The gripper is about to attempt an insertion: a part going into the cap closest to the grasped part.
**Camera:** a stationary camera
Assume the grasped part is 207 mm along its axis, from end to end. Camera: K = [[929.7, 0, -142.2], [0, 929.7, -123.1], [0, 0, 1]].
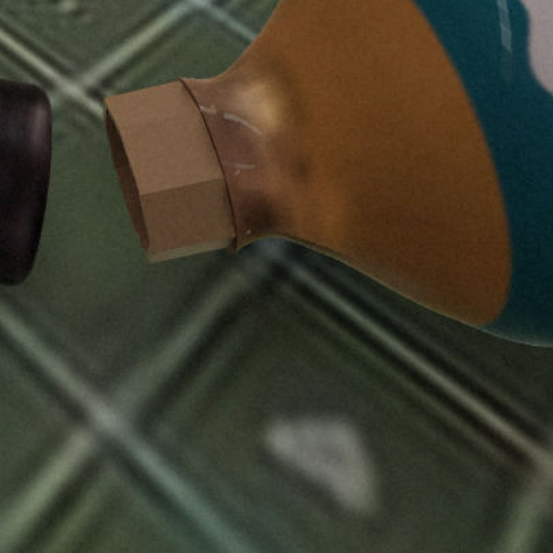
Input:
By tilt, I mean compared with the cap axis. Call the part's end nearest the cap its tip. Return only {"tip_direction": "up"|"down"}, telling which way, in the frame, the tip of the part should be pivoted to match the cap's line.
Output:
{"tip_direction": "up"}
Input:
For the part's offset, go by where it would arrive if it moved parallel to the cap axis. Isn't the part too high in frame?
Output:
Yes
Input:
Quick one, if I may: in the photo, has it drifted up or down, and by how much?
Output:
Up, 3.1 mm
